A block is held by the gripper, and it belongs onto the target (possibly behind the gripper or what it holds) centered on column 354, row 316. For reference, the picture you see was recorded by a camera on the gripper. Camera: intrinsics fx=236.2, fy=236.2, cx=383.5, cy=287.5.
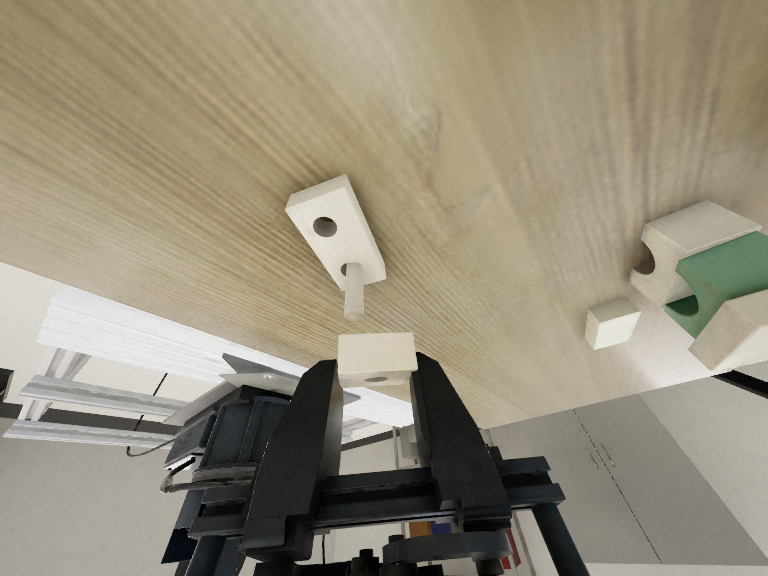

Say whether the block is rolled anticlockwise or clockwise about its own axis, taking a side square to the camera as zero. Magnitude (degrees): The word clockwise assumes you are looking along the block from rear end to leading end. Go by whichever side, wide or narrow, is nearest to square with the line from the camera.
5 deg clockwise

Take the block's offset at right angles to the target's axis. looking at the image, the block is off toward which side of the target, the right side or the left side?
the right side

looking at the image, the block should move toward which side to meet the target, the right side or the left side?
the left side

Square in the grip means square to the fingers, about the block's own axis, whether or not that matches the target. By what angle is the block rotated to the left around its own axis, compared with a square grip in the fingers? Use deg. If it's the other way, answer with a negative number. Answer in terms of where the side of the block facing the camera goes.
-9

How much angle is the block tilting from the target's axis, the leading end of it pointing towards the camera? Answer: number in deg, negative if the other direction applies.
11

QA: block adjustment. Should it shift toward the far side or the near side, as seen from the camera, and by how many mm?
Near side, 3 mm

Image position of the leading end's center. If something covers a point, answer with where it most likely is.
x=373, y=344

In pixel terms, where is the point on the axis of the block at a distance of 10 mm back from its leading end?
x=375, y=367

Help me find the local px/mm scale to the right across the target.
2.1

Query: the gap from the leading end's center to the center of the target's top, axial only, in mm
13

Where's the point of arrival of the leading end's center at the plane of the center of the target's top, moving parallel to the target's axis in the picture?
x=372, y=319
